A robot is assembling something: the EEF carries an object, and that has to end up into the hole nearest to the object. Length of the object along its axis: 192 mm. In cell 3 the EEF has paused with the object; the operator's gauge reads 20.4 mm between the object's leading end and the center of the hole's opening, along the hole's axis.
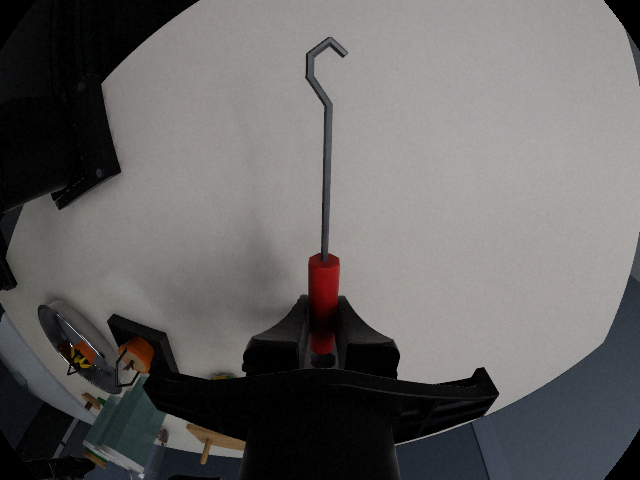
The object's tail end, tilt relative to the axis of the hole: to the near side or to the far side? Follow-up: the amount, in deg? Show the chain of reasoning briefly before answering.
Leading end at [321, 345]
50 mm back along its center line: [323, 293]
If it were straight, that would be at [324, 292]
The difference has a component of 1.3 px to the near side
At about 0.95 px/mm, that's 1.3 / 0.95 = 1.4 mm
Its tail end leans asin(1.4 / 50) = 2° that way, so its leading end points to the far side
Final answer: 2° to the near side
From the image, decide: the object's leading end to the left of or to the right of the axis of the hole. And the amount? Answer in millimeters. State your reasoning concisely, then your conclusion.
Leading end at [321, 345], hole at [322, 359]
Gap along the axis ≈ 20.4 mm
Pushed straight in, it lands at [320, 362]
Its miss has a component of 2.4 px left
Scale that way ≈ 1.26 px/mm
Offset = 2.4 / 1.26 = 1.9 mm
Final answer: 1.9 mm left
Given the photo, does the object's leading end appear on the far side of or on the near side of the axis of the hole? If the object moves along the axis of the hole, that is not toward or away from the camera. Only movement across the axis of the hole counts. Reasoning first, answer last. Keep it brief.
Leading end at [321, 345], hole at [322, 359]
Gap along the axis ≈ 20.4 mm
Pushed straight in, it lands at [320, 362]
Its miss has a component of 2.5 px to the near side
Scale that way ≈ 0.95 px/mm
Offset = 2.5 / 0.95 = 2.6 mm
Final answer: near side
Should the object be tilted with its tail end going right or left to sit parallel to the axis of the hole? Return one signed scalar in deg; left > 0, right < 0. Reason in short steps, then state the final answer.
Leading end at [321, 345]
50 mm back along its center line: [323, 293]
If it were straight, that would be at [324, 292]
The difference has a component of 1.4 px left
At about 1.61 px/mm, that's 1.4 / 1.61 = 0.9 mm
Its tail end leans asin(0.9 / 50) = 1° that way, so its leading end points right
Final answer: -1
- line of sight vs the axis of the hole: 39°
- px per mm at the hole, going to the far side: 0.9
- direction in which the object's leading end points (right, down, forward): [-0.02, 0.90, 0.44]
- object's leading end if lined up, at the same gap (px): [324, 343]
